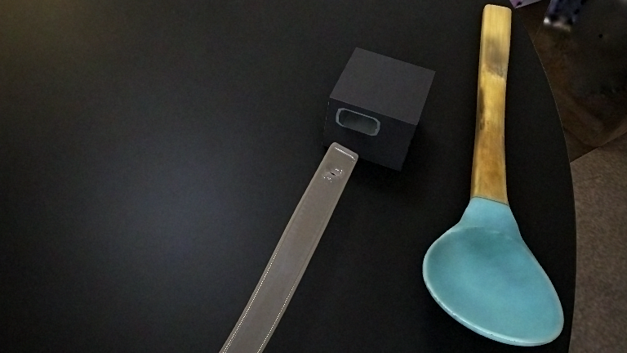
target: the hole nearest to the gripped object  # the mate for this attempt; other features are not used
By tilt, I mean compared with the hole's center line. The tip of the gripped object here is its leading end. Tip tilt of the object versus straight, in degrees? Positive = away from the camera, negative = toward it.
+6°
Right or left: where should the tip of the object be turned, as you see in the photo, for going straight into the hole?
left
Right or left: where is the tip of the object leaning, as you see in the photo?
right
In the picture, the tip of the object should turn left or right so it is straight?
left
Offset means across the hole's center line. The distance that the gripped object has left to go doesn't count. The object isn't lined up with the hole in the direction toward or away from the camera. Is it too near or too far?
Too far
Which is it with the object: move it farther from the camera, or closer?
Move it closer to the camera, 6 mm.
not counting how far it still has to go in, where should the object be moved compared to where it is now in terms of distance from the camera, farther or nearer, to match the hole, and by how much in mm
nearer, 6 mm
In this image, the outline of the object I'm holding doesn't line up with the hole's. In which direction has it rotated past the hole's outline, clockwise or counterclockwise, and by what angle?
Clockwise, 12°.
